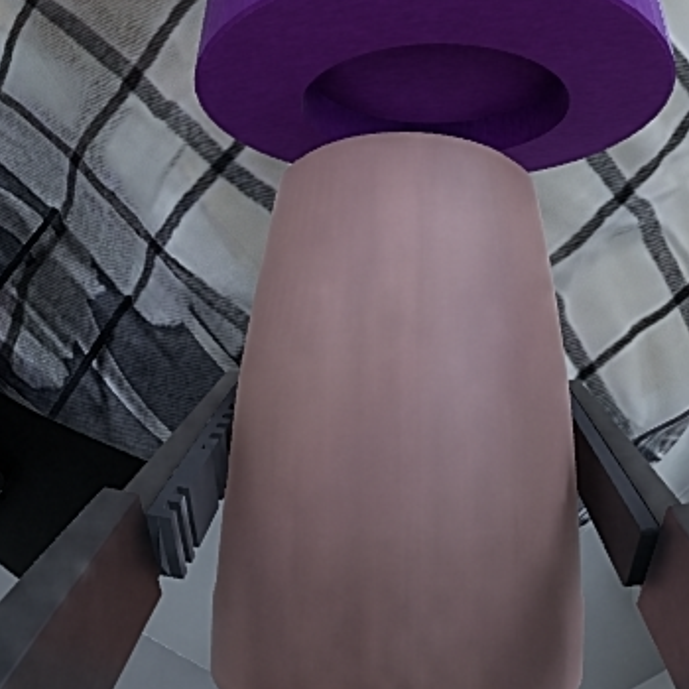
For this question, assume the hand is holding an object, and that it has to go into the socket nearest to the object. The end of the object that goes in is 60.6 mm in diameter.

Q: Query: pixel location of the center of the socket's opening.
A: (436, 112)

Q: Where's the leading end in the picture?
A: (407, 192)

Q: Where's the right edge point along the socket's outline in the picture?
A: (567, 113)

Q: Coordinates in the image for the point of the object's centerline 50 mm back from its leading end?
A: (403, 416)

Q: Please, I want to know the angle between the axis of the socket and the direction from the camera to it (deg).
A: 66°

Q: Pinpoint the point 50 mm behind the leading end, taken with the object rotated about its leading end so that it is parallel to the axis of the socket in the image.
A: (407, 415)

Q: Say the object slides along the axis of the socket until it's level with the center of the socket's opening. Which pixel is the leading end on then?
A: (407, 118)

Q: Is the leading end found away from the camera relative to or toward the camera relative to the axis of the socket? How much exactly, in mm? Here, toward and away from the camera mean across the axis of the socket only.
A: Away, 3 mm

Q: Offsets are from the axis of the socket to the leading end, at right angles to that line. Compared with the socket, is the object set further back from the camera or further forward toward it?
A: Further back

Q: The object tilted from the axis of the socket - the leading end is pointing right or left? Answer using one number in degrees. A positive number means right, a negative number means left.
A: 1

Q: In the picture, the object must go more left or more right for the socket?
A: More right

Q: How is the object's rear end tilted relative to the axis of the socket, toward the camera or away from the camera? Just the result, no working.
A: Toward

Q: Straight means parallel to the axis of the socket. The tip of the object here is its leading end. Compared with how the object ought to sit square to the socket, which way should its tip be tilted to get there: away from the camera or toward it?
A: Toward it

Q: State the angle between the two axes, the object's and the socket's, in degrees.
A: 8°
